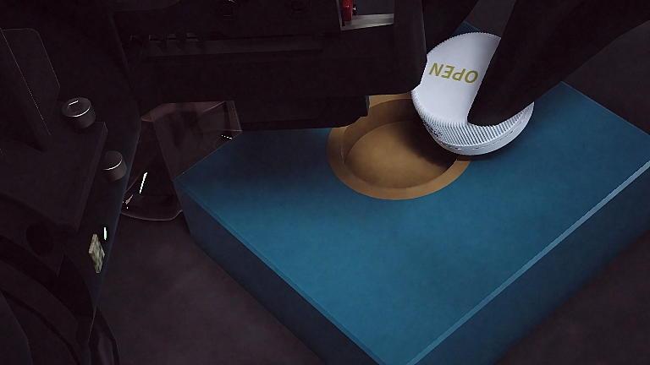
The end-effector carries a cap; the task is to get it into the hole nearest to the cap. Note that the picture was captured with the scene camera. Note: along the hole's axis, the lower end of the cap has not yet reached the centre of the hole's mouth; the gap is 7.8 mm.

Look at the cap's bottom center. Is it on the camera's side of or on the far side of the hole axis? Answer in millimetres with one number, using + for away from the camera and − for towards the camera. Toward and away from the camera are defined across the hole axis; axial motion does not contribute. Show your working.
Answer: Bottom at (480, 108), hole at (401, 142)
Gap along the axis ≈ 7.8 mm
Pushed straight in, it lands at (481, 127)
Its miss has a component of 6.0 px away from the camera
Scale that way ≈ 2.66 px/mm
Offset = 6.0 / 2.66 = 2.3 mm
Answer: 2.3

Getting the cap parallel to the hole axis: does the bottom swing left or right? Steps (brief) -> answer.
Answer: Bottom at (480, 108)
10 mm back along its center line: (469, 87)
If it were straight, that would be at (478, 81)
The difference has a component of 9.4 px left
At about 3.82 px/mm, that's 9.4 / 3.82 = 2.5 mm
Its upper end leans asin(2.5 / 10) = 14° that way, so its bottom points right
Answer: left

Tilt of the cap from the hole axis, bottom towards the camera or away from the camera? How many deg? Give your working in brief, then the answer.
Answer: Bottom at (480, 108)
10 mm back along its center line: (469, 87)
If it were straight, that would be at (478, 81)
The difference has a component of 3.6 px towards the camera
At about 2.67 px/mm, that's 3.6 / 2.67 = 1.3 mm
Its upper end leans asin(1.3 / 10) = 7° that way, so its bottom points away from the camera
Answer: away, 7°

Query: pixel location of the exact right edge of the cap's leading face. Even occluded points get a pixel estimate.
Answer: (534, 94)

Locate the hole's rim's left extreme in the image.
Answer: (340, 148)

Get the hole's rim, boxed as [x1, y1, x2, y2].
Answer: [340, 98, 462, 188]

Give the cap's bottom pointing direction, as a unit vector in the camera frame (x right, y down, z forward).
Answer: [0.38, 0.50, 0.78]
